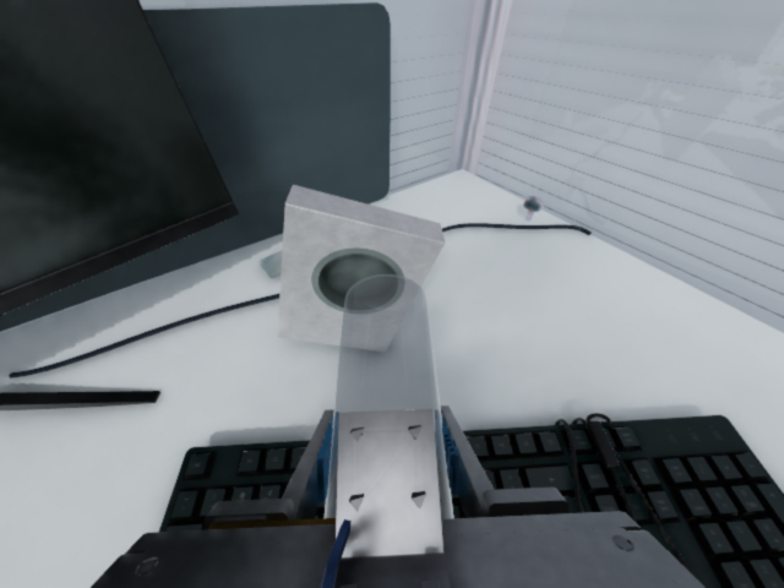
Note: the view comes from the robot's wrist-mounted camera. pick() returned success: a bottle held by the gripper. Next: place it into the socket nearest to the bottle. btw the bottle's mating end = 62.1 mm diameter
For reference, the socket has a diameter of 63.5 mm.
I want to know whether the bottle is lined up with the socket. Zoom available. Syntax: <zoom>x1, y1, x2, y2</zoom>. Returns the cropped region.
<zoom>230, 200, 510, 480</zoom>
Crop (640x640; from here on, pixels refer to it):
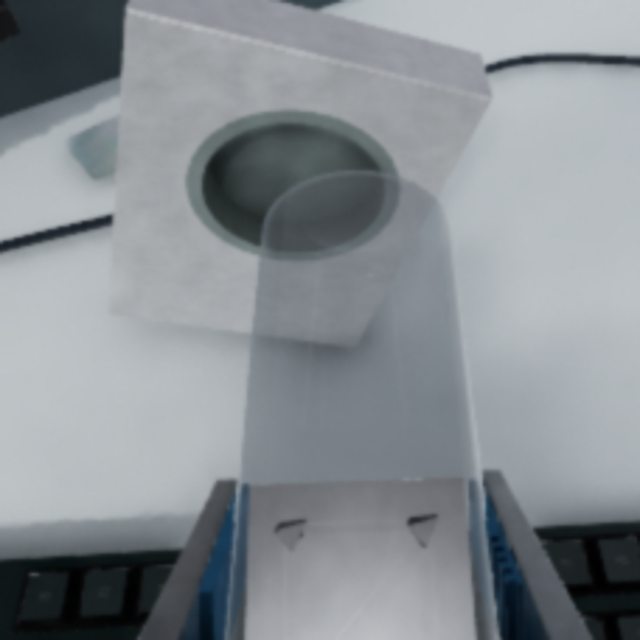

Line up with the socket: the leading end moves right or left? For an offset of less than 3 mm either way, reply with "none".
left

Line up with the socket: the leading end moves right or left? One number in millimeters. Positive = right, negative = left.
-21

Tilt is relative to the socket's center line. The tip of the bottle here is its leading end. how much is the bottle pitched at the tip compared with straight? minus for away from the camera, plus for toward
+6°

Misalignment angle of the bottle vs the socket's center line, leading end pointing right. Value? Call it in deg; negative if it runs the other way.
1

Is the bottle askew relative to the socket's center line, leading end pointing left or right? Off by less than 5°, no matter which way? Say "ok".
ok

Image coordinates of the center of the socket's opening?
(294, 194)

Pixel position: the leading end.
(356, 223)

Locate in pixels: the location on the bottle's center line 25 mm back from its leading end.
(357, 286)

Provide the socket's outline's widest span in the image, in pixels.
183 px

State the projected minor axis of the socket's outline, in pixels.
129 px

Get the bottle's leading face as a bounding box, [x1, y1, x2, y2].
[271, 167, 441, 269]

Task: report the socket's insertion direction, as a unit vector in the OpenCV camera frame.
[-0.04, -0.73, 0.68]

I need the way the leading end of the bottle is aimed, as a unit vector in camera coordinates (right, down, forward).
[-0.02, -0.80, 0.61]

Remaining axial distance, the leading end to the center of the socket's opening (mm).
14 mm

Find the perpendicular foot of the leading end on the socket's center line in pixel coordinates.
(293, 223)

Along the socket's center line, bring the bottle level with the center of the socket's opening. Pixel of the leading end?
(355, 194)

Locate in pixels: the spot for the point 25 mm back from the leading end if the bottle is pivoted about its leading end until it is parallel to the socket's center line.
(358, 282)
